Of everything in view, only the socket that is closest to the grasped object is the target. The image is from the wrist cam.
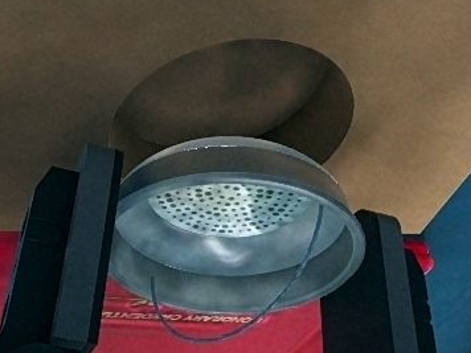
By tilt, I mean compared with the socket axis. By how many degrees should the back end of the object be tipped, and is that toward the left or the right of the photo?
11.3°, toward the right.
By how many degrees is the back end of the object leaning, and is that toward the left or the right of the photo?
11.3°, toward the left.
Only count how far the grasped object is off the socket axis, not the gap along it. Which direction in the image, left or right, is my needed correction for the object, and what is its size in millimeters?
Right, 3.9 mm
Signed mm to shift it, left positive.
-3.9 mm
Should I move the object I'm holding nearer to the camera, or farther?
I should move it nearer.
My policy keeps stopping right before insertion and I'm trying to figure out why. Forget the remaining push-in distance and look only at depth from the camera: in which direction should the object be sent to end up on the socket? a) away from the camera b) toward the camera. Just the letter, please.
b
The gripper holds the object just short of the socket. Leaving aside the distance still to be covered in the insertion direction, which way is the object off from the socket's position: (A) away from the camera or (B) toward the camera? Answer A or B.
A
